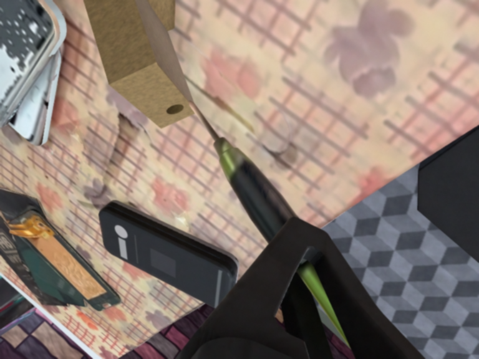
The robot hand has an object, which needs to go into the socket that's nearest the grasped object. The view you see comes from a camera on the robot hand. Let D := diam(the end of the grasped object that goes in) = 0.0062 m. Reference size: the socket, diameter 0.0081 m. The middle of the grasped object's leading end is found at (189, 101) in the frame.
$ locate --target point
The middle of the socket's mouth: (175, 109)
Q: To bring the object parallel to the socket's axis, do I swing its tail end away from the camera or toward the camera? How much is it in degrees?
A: Away, 14 degrees
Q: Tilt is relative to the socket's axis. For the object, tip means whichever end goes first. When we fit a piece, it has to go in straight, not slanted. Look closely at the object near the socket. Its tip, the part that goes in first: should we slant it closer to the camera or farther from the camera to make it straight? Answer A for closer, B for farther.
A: A
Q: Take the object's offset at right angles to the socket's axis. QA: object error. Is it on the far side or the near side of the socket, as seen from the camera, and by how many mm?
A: Near side, 6 mm
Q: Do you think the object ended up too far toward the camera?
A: Yes
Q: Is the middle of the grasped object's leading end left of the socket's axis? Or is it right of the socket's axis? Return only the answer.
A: Right
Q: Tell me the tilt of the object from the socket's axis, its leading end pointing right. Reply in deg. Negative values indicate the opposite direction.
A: -12
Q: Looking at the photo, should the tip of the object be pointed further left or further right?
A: It should be pointed further right.
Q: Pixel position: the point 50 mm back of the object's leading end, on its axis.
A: (249, 183)
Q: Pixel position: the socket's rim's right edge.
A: (183, 106)
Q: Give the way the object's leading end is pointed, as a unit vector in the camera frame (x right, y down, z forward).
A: [-0.51, -0.72, 0.47]
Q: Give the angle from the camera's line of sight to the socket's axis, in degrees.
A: 61 degrees
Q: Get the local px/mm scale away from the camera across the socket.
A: 1.1
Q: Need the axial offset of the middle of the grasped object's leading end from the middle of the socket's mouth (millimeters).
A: 2 mm
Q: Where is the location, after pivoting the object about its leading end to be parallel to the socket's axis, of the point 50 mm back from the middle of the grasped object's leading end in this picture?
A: (227, 205)
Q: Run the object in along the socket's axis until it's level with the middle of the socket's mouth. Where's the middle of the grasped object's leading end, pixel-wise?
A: (188, 97)
